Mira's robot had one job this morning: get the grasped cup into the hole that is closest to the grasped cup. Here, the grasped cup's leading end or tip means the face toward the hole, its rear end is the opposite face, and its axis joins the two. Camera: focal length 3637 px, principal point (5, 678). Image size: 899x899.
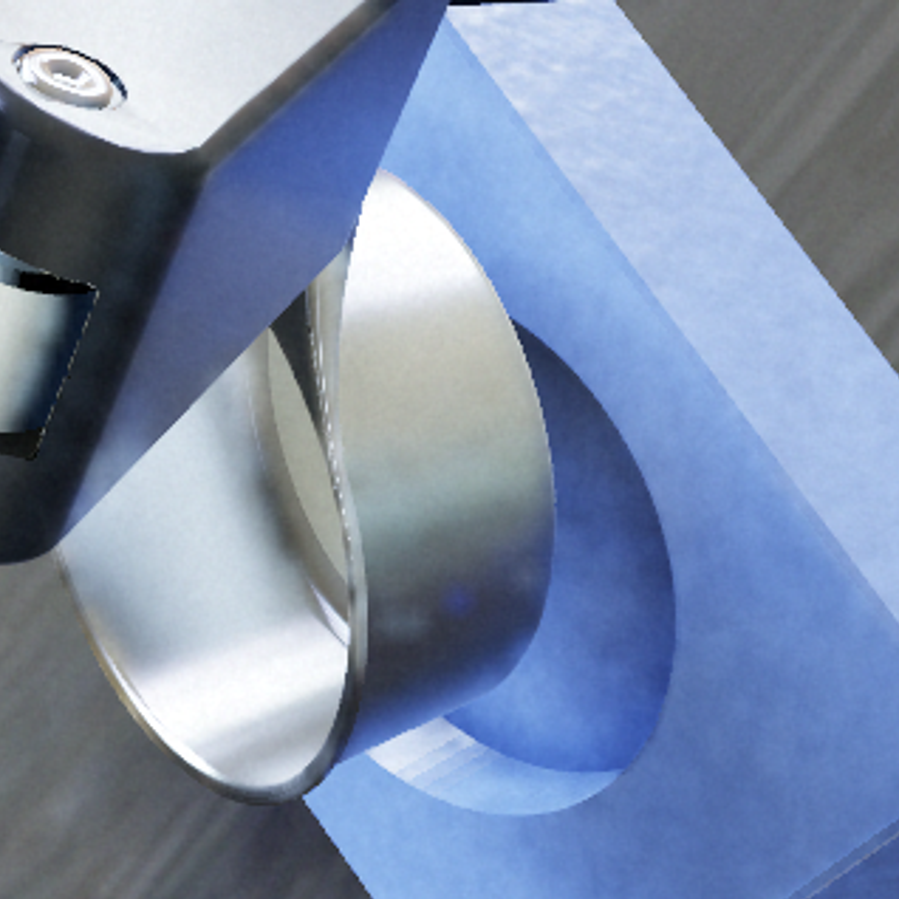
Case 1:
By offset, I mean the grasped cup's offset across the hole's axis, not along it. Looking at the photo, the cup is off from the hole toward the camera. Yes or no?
Yes

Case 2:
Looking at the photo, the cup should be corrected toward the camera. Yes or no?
No

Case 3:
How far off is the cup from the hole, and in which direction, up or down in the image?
12.7 mm up

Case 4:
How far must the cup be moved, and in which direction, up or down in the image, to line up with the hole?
12.7 mm down

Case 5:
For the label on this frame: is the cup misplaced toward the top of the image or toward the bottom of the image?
Top

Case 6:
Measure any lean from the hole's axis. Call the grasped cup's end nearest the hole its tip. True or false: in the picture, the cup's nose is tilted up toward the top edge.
False

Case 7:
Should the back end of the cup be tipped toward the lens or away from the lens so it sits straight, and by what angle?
Toward the lens, 14°
